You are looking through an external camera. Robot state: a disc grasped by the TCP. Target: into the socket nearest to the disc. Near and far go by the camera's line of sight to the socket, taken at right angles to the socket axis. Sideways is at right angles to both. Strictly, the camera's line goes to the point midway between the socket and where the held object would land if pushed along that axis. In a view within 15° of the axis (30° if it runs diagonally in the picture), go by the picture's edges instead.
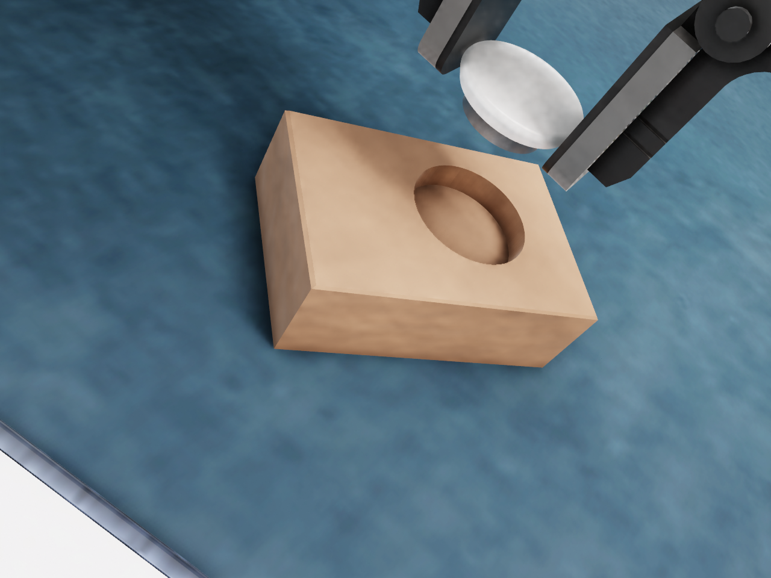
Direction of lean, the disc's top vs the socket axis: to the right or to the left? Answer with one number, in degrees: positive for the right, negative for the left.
0
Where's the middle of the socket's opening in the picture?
[470, 213]
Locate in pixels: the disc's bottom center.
[502, 119]
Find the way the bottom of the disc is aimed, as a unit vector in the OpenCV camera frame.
[-0.41, 0.56, 0.72]
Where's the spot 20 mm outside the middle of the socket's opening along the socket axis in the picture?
[516, 154]
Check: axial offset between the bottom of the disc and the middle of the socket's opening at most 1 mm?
no
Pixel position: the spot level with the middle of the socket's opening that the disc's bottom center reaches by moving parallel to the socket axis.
[445, 197]
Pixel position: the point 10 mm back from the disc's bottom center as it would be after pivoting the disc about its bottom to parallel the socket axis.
[528, 83]
